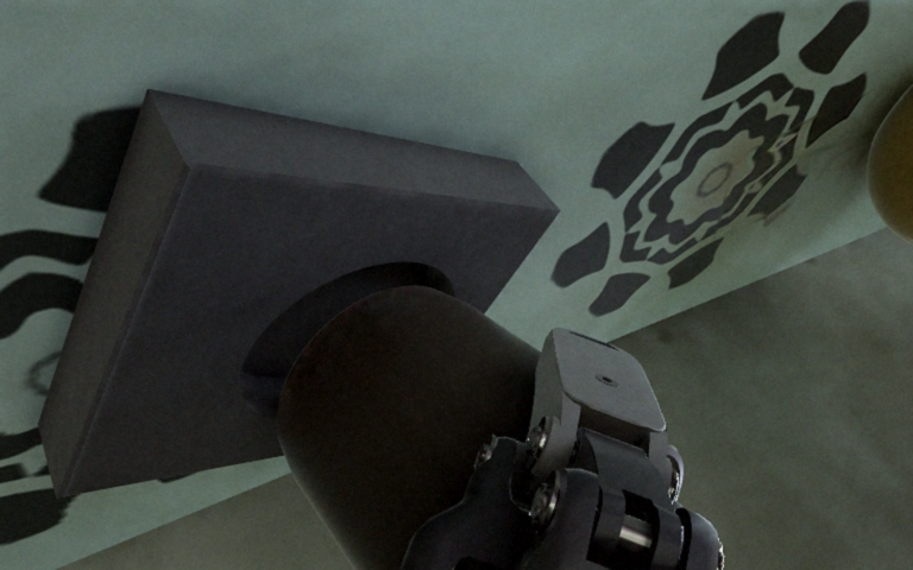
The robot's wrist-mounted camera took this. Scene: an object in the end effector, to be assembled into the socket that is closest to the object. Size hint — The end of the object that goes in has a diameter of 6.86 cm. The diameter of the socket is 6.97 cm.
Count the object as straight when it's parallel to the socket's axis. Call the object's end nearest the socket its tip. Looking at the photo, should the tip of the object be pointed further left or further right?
It should be pointed further right.
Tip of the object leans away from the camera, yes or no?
Yes
